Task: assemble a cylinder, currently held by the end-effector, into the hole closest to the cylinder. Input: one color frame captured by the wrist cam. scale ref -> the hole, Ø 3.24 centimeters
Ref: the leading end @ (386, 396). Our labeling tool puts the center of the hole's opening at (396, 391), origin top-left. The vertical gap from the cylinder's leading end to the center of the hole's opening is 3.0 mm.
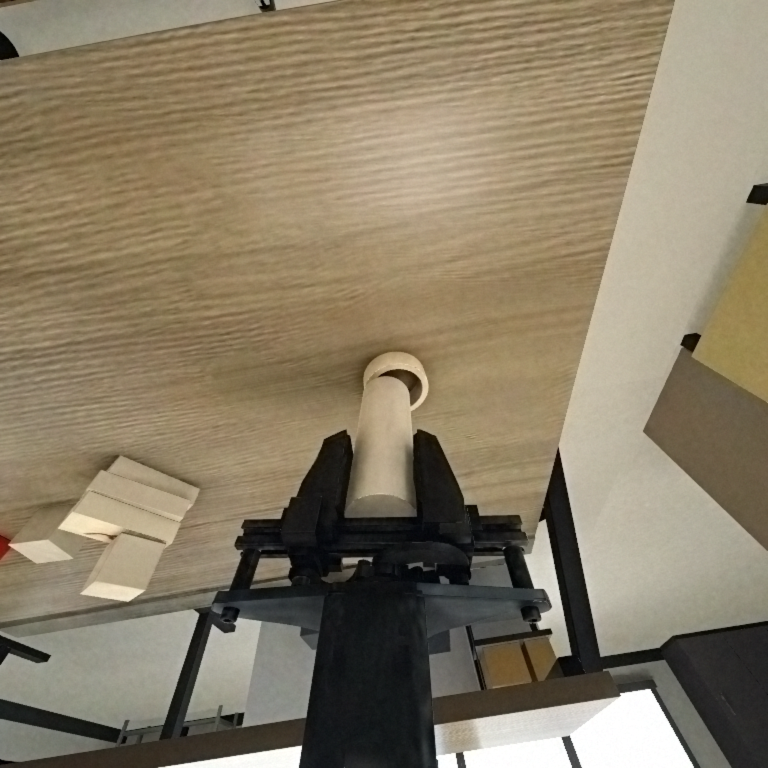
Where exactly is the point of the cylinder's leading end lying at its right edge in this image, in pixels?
(409, 393)

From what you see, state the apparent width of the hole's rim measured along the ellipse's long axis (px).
52

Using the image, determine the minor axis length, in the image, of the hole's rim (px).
41

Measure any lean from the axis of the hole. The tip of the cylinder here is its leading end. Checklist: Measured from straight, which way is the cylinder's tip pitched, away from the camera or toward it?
The tip is pitched 7° away from the camera.

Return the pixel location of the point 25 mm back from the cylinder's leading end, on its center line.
(385, 420)

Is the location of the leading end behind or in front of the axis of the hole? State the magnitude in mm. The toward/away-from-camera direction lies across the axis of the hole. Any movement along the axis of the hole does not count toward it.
0.5 mm behind

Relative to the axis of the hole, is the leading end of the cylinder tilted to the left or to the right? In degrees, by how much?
6° right

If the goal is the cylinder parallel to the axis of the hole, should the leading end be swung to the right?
no

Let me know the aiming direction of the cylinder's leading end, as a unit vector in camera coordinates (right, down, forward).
[0.03, -0.49, 0.87]

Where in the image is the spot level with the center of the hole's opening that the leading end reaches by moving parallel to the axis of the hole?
(385, 393)
